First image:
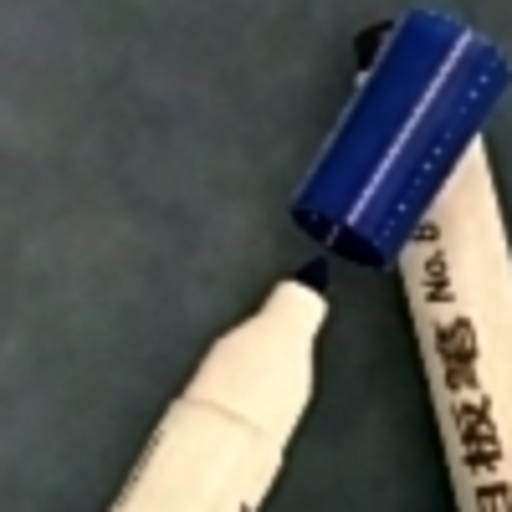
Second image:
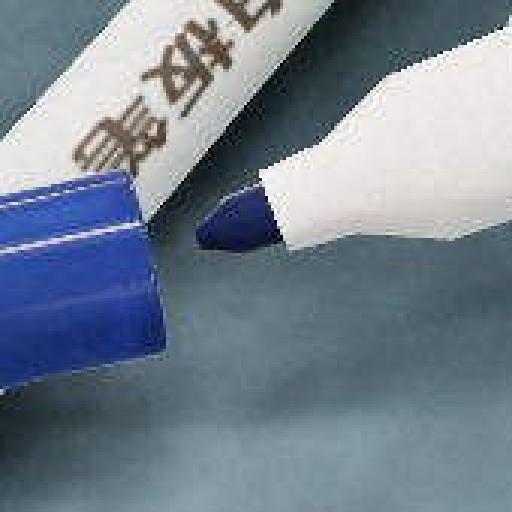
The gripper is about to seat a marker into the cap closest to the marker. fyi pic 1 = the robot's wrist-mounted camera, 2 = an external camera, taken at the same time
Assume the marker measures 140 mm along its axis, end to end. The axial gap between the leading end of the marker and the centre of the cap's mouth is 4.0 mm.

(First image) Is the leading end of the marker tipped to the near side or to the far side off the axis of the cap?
far side
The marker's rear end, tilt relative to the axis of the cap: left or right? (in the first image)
right
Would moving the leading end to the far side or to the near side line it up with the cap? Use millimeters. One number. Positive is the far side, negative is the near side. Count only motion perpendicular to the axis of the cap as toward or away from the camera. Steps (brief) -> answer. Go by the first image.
The first image: leading end at [322, 260], cap at [338, 238]
The second image: leading end at [198, 240], cap at [146, 260]
Let g be the gap along the axis, d the offset away from the first image's camera, and s the offset to the right in the first image
s ≈ -0.3 mm
In the first image it looks 3.4 mm out along the axis: 0.97 g + 0.26 d = 3.4
In the second image it looks -0.7 mm across the axis (down is positive): 0.55 d - 0.83 s = -0.7
Solving: g = 4.0 mm, d = -1.7 mm
So: +1.7
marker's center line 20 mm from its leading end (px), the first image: [250, 390]
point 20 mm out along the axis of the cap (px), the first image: [257, 371]
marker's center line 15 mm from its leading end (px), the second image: [393, 167]
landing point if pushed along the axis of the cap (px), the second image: [145, 251]
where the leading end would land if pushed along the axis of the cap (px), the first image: [338, 234]
